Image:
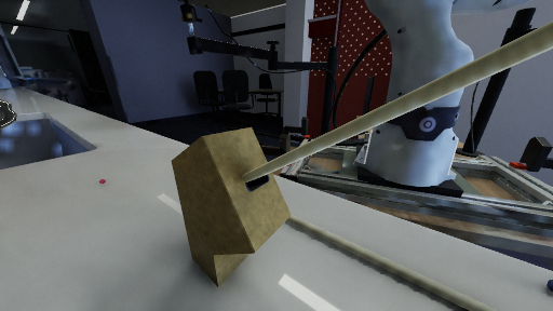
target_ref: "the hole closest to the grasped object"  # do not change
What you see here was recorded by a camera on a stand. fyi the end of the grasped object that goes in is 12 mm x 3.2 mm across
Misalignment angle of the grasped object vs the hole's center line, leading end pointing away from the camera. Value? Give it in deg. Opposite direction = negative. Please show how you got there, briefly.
Leading end at (250, 176)
50 mm back along its center line: (373, 118)
If it were straight, that would be at (380, 122)
The difference has a component of 3.8 px nearer to the camera
At about 0.67 px/mm, that's 3.8 / 0.67 = 5.7 mm
Its back end leans asin(5.7 / 50) = 7° that way, so its leading end points further from the camera
Answer: 7

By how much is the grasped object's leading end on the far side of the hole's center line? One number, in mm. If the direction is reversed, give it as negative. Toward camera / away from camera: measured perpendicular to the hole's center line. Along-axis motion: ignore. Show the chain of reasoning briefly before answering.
Leading end at (250, 176), hole at (258, 180)
Gap along the axis ≈ 2.1 mm
Pushed straight in, it lands at (247, 178)
Its miss has a component of 8.9 px nearer to the camera
Scale that way ≈ 1.72 px/mm
Offset = 8.9 / 1.72 = 5.2 mm
Answer: -5.2
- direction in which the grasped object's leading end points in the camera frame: [-0.65, 0.34, 0.68]
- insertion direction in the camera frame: [-0.73, 0.34, 0.60]
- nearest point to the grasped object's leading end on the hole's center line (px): (261, 179)
